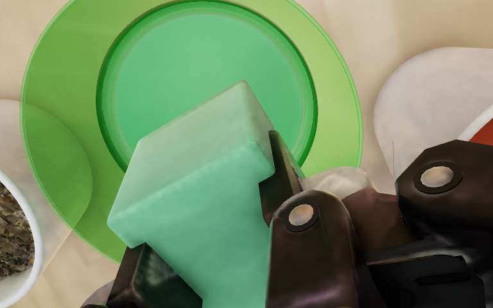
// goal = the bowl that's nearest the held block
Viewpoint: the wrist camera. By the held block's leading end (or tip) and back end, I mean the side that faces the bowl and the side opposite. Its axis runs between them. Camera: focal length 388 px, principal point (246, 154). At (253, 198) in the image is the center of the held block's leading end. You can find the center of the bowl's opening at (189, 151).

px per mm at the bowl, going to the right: 2.9
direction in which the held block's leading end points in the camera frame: [-0.05, -0.49, 0.87]
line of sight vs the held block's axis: 35.9 deg
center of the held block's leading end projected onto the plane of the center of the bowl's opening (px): (254, 181)
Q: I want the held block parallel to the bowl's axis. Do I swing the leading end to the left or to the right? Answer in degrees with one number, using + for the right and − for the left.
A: 6.8
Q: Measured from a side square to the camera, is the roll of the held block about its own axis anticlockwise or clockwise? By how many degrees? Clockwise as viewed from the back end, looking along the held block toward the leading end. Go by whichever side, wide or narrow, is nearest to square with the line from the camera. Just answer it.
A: 25.1 deg anticlockwise
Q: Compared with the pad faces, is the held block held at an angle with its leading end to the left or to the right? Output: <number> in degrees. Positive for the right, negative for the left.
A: 1.6
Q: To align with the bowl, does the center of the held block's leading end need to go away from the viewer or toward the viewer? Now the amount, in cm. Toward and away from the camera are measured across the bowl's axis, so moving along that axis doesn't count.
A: 0.5 cm toward
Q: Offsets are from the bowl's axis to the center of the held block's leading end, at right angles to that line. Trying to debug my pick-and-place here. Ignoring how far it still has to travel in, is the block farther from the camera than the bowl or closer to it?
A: Farther
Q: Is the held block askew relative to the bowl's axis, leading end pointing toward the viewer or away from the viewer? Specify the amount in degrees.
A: 4.9 deg toward
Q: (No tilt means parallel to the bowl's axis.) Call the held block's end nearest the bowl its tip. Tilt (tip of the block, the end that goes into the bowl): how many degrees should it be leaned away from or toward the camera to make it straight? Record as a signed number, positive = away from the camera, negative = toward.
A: 4.9°
